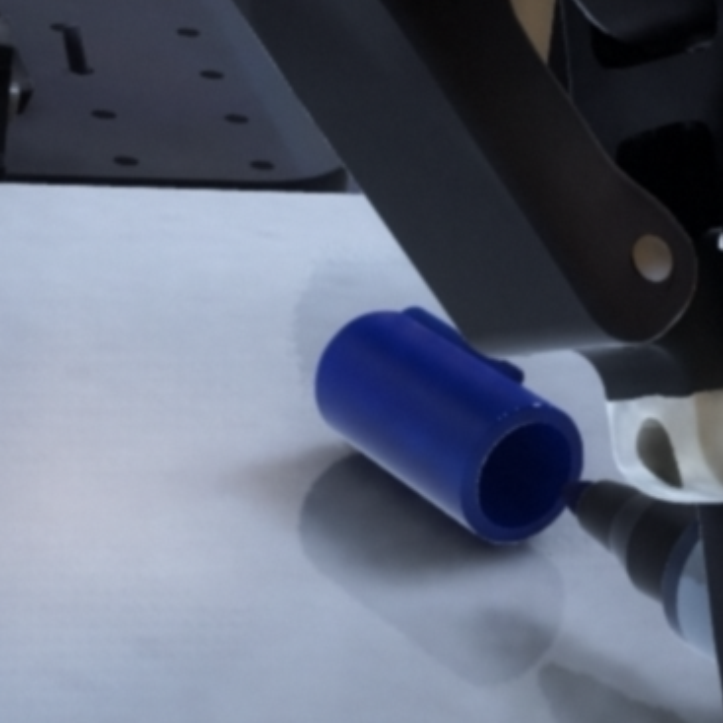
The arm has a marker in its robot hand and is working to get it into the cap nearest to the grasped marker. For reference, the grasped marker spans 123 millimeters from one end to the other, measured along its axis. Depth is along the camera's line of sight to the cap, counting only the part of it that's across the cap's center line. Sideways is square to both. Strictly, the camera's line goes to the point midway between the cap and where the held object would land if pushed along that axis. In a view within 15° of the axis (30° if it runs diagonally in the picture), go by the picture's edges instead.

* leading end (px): [565, 488]
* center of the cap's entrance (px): [524, 475]
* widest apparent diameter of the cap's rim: 115 px
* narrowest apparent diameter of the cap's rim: 83 px
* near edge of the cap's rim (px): [489, 452]
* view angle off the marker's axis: 40.7°
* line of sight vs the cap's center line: 43.4°
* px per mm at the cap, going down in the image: 8.5
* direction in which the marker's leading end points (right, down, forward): [-0.56, -0.32, 0.76]
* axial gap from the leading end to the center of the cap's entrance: 9.2 mm
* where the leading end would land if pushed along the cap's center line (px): [520, 459]
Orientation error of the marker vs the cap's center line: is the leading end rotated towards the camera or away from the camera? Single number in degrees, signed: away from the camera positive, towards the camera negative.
+3.3
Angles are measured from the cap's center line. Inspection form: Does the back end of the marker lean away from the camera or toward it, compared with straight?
The back end leans 3.3° toward the camera.
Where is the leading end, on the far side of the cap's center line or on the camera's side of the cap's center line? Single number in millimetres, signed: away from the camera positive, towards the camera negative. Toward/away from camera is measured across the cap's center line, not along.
-2.0
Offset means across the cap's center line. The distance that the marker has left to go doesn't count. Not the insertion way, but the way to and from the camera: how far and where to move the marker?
2.0 mm farther from the camera
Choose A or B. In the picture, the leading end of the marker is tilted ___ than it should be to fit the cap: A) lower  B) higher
A
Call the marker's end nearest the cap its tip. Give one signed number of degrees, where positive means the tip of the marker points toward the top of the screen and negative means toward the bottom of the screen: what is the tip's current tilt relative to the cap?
-3.5
